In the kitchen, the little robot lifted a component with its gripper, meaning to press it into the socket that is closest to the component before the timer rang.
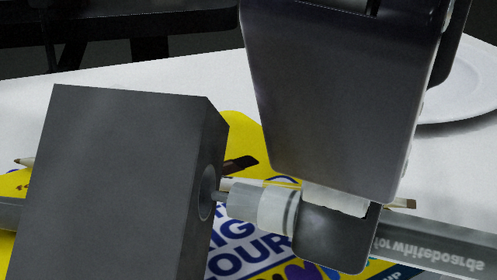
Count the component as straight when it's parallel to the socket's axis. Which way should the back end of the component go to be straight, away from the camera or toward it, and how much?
Away from the camera, 6 degrees.

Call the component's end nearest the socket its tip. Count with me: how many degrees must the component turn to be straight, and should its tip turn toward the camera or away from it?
6 degrees, toward the camera.

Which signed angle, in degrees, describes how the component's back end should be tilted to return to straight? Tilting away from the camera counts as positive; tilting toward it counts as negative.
+6°

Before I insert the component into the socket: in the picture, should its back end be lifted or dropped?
Lifted

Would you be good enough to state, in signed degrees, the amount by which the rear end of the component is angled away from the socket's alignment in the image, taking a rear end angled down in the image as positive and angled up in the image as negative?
+5°
